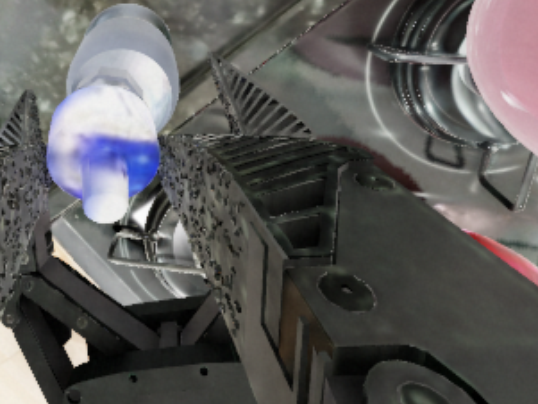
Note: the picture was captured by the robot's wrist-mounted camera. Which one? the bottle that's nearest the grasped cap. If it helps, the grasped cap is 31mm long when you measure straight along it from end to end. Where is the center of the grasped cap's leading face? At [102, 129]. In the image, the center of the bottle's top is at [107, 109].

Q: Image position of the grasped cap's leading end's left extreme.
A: [50, 122]
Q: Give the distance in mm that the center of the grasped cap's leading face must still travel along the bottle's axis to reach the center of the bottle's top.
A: 17.4 mm
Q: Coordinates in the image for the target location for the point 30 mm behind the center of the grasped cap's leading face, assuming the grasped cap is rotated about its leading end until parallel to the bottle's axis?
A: [90, 179]
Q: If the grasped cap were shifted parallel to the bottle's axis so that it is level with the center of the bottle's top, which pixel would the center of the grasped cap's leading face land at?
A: [106, 110]
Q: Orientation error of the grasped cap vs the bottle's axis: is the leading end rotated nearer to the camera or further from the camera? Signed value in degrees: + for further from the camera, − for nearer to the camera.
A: -11
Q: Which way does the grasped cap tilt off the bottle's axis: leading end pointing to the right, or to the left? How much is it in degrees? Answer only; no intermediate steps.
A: left, 9 deg
